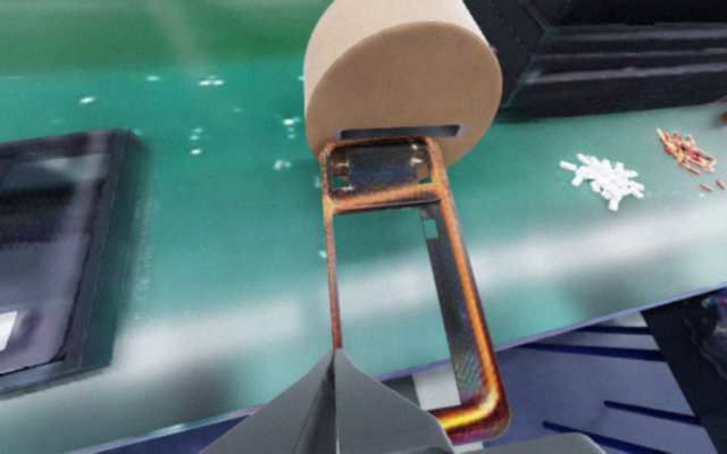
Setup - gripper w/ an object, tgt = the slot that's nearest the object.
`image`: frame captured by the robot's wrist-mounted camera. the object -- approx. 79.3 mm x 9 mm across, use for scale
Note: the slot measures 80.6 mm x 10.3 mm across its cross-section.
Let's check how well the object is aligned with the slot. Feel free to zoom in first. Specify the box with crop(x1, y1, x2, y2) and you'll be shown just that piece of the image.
crop(150, 44, 560, 454)
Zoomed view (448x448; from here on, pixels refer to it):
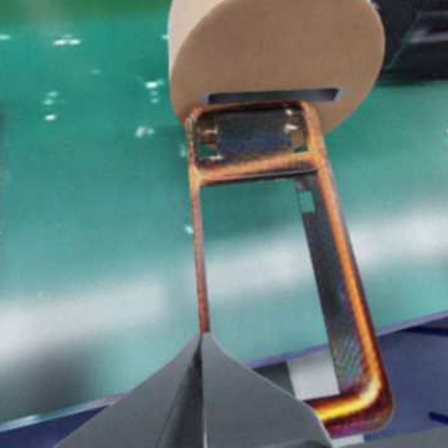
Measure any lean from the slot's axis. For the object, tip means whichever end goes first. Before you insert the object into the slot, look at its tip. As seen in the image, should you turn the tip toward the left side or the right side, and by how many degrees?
The left side, 2 degrees
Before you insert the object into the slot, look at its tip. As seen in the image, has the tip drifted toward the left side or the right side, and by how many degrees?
The right side, 2 degrees
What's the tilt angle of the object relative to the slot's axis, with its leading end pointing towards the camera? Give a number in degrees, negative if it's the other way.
+5
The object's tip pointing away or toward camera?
toward
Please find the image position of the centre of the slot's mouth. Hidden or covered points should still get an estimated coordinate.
(274, 97)
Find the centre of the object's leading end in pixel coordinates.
(249, 106)
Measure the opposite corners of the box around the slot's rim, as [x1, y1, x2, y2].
[207, 87, 340, 107]
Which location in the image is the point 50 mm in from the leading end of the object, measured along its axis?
(261, 179)
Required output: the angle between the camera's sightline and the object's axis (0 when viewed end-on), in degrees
51°
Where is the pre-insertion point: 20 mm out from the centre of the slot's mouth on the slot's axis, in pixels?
(280, 122)
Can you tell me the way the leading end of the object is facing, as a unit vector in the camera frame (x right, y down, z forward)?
[-0.12, -0.93, 0.34]
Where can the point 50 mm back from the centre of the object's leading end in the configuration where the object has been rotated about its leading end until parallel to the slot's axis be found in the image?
(263, 174)
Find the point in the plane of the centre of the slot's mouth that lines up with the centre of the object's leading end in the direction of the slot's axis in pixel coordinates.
(249, 105)
